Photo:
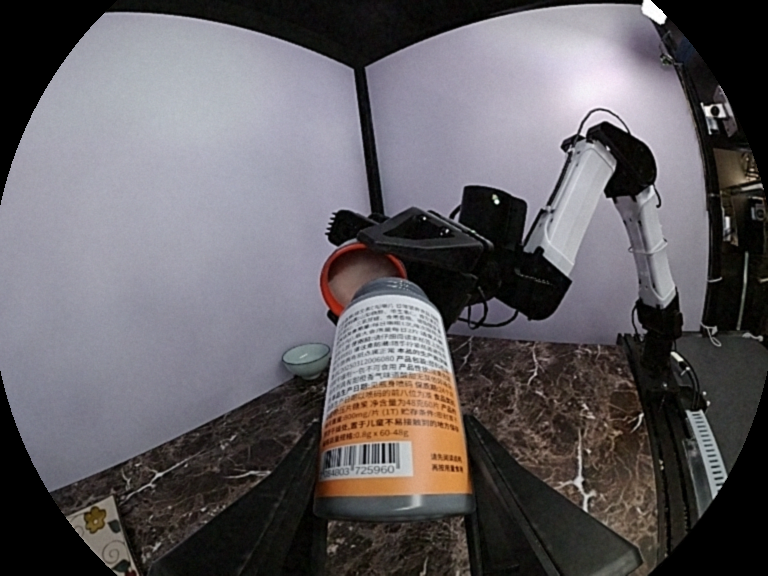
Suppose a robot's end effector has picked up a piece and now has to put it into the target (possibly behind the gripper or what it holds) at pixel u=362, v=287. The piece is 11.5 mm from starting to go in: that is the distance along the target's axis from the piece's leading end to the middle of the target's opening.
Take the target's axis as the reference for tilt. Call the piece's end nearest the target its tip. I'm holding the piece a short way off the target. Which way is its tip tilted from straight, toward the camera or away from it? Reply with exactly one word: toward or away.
toward
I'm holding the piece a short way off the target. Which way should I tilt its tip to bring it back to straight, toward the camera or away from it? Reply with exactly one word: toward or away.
away
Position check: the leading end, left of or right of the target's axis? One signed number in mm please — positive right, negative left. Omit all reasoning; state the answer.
15.7
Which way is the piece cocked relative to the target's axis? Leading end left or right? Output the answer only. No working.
Left
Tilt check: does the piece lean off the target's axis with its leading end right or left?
Left
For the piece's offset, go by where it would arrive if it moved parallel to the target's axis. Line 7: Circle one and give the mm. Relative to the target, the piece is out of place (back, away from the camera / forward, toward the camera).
Back, away from the camera, 5.7 mm
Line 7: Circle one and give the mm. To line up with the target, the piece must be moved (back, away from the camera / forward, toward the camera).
Forward, toward the camera, 5.7 mm
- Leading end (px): (389, 307)
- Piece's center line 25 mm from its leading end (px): (390, 343)
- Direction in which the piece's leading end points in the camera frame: [0.00, -0.62, 0.79]
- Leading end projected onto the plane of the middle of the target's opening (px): (389, 298)
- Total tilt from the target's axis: 15°
